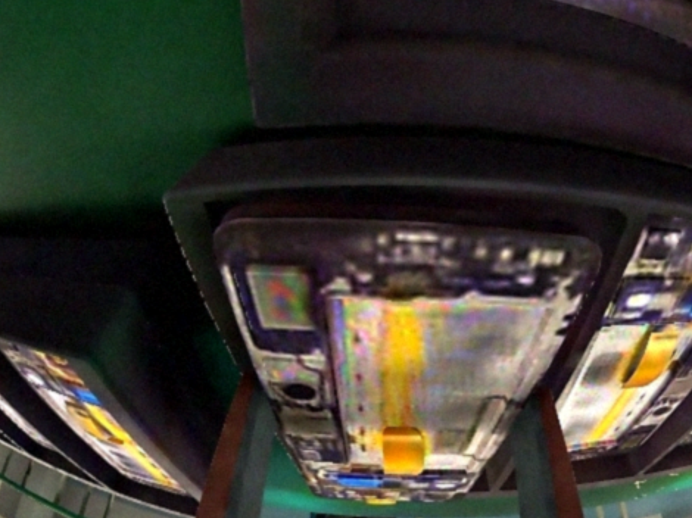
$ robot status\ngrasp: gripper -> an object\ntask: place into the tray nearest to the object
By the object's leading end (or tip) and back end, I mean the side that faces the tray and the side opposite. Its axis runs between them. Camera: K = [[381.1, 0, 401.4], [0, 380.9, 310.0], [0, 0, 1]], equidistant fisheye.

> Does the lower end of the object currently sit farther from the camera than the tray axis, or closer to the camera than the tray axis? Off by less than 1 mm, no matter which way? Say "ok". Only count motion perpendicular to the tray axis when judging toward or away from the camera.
closer

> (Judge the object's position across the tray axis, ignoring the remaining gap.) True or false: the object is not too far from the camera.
True

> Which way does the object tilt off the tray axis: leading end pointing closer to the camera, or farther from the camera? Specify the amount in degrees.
0 degrees

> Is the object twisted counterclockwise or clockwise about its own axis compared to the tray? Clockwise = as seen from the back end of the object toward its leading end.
clockwise

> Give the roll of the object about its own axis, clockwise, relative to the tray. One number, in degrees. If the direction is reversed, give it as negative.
3

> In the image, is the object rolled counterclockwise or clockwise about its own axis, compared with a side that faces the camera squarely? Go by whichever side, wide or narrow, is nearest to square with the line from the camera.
clockwise

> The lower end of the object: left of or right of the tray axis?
left

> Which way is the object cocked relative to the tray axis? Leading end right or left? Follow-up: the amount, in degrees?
2 degrees left

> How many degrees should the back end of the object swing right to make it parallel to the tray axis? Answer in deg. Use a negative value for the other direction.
-2

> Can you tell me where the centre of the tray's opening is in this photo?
(411, 420)

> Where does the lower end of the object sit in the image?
(394, 421)

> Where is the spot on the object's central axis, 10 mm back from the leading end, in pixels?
(394, 448)

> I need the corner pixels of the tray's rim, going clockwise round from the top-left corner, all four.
(201, 200), (633, 209), (490, 491), (327, 488)

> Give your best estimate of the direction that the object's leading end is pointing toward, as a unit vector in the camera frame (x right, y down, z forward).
[0.00, -0.71, 0.70]

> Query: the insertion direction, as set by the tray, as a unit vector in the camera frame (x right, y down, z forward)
[0.03, -0.71, 0.70]

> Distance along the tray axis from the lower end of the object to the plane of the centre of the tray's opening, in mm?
5 mm

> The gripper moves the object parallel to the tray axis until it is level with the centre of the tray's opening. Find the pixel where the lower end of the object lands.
(395, 409)

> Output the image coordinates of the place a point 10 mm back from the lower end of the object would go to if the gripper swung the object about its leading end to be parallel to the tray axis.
(393, 448)

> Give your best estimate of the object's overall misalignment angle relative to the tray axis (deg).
2
